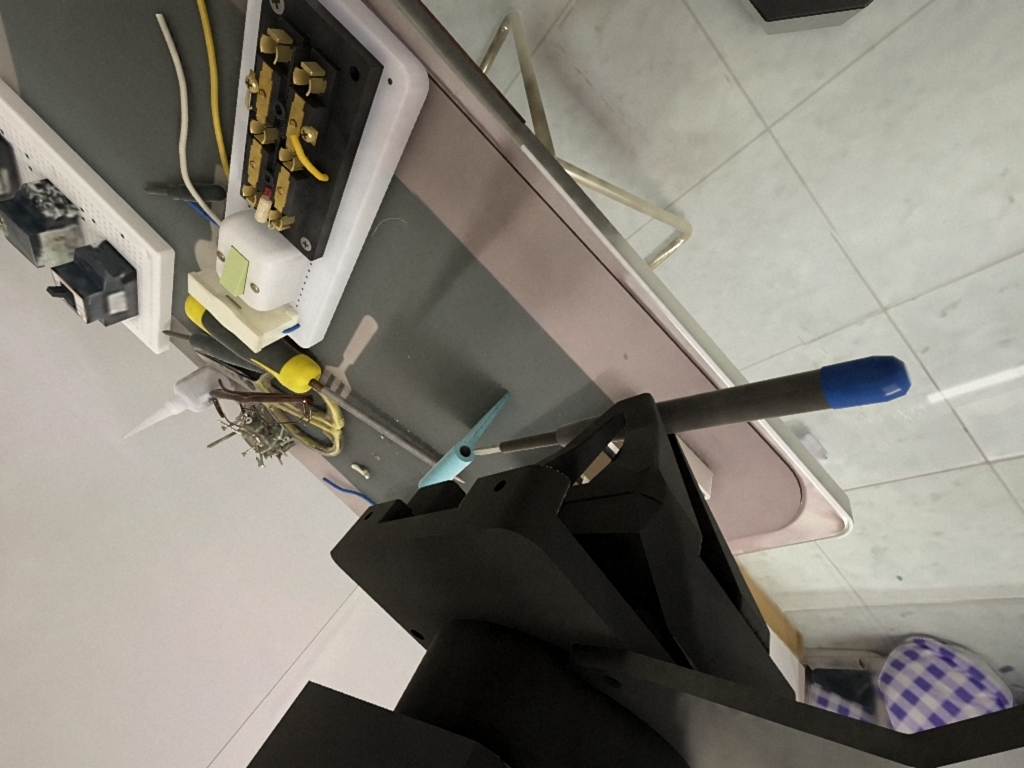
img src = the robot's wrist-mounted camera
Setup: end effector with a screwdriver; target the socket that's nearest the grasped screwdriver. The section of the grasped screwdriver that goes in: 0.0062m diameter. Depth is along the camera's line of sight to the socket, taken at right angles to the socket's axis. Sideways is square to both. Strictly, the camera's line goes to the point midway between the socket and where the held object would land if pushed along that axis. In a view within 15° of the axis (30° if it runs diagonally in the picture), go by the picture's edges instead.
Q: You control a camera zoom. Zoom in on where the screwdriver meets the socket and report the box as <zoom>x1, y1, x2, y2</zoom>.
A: <zoom>420, 400, 520, 500</zoom>
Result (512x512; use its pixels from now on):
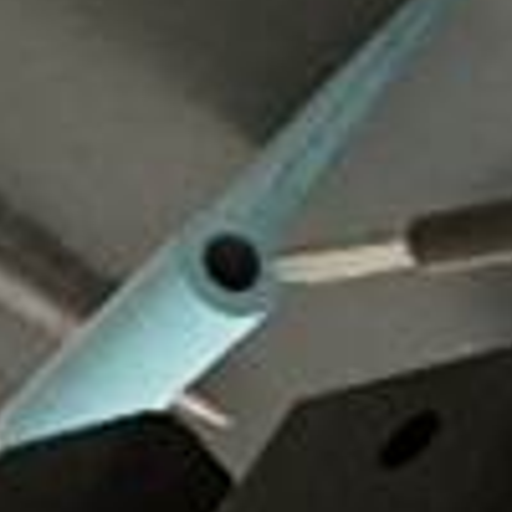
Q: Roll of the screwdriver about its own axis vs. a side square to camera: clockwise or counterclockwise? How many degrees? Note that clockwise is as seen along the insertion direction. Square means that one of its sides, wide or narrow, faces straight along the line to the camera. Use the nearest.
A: counterclockwise, 36 deg
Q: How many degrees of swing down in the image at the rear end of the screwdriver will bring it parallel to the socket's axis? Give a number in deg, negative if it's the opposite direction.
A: -17
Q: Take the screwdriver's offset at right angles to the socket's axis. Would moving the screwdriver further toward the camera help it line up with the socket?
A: Yes
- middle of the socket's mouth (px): [232, 263]
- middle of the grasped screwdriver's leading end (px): [274, 269]
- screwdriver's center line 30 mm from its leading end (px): [435, 239]
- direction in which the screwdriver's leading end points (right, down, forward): [-0.62, 0.22, 0.75]
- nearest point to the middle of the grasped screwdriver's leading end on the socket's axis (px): [245, 250]
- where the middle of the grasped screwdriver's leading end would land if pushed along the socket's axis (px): [260, 281]
